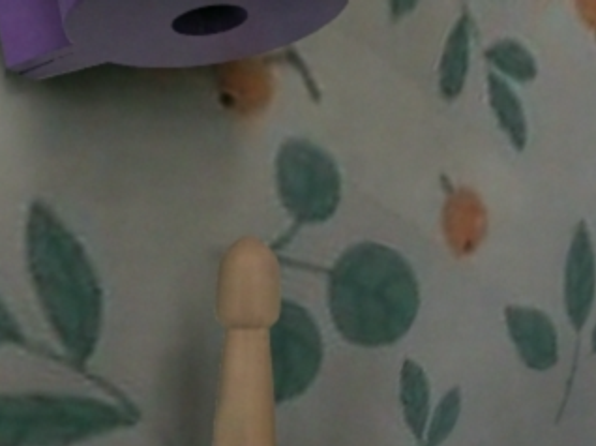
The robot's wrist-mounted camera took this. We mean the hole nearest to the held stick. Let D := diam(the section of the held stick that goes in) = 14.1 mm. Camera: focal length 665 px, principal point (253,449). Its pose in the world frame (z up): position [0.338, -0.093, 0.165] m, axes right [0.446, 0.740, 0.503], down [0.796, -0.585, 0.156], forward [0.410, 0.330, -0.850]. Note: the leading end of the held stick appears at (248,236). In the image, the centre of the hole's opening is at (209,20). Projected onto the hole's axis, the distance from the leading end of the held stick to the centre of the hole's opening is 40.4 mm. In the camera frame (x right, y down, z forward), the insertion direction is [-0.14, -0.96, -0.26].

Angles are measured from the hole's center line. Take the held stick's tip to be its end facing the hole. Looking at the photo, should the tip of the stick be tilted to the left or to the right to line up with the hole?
To the left.
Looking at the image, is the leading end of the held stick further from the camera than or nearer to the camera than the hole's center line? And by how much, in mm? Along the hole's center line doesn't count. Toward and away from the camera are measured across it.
Nearer, 0.7 mm
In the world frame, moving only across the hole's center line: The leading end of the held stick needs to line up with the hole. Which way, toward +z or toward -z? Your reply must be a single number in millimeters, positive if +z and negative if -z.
-1.6
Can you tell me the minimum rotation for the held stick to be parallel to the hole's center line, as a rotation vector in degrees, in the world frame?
[-2, -4, 7]
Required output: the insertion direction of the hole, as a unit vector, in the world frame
[-0.93, 0.37, 0.00]
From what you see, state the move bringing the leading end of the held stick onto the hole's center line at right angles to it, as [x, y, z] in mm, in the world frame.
[-0.5, -1.2, -1.6]
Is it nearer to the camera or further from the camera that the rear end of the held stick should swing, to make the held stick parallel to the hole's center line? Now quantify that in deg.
0 deg
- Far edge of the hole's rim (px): (212,34)
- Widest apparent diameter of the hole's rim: 77 px
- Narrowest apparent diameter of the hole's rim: 29 px
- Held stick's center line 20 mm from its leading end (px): (248,333)
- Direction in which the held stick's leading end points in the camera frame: [0.01, -0.97, -0.26]
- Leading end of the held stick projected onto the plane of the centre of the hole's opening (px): (219,18)
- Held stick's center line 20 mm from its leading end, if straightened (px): (261,332)
